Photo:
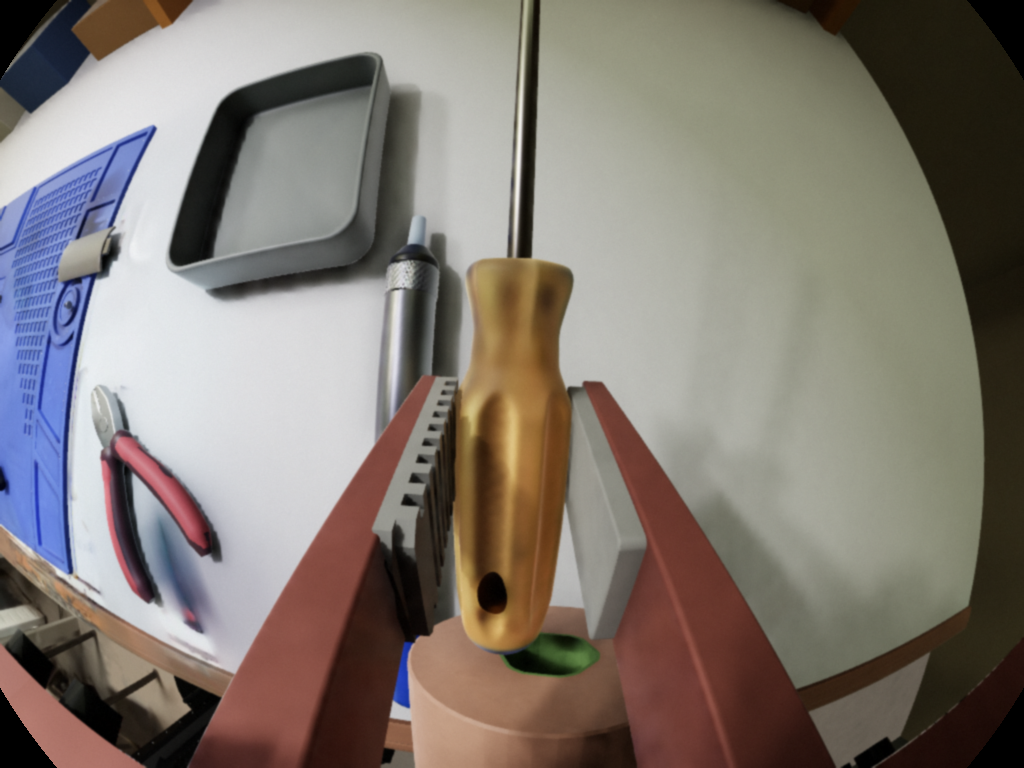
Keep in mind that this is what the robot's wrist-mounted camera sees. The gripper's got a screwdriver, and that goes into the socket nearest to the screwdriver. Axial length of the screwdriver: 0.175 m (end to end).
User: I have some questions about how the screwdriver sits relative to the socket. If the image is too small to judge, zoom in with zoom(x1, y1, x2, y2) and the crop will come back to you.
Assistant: zoom(210, 290, 650, 730)
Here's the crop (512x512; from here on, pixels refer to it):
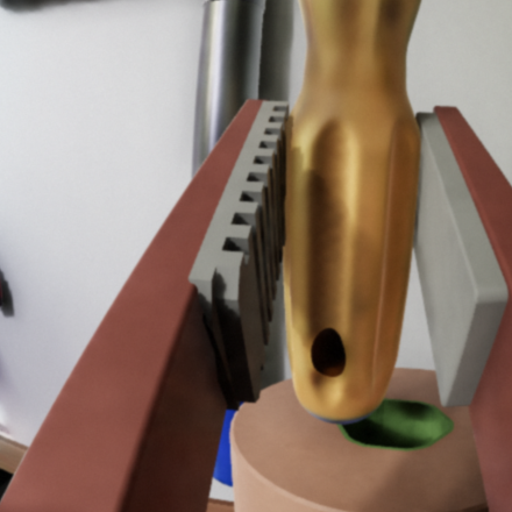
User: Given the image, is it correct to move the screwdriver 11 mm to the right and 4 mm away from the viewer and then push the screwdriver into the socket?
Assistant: Not yet. Tilt the screwdriver's back end 17° away from the viewer, pivoting on its leading end. Then make that move, and slide it straight in.
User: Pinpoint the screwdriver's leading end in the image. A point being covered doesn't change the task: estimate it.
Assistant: (339, 405)
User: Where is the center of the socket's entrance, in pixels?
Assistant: (393, 422)
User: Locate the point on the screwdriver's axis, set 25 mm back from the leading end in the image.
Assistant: (344, 297)
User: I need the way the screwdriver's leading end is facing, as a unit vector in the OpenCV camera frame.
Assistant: [-0.05, 0.99, 0.13]
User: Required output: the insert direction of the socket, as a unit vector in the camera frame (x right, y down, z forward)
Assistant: [-0.03, 0.99, -0.16]
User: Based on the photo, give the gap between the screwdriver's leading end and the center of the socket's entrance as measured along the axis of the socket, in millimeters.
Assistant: 5
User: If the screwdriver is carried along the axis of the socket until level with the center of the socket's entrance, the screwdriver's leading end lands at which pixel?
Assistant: (338, 428)
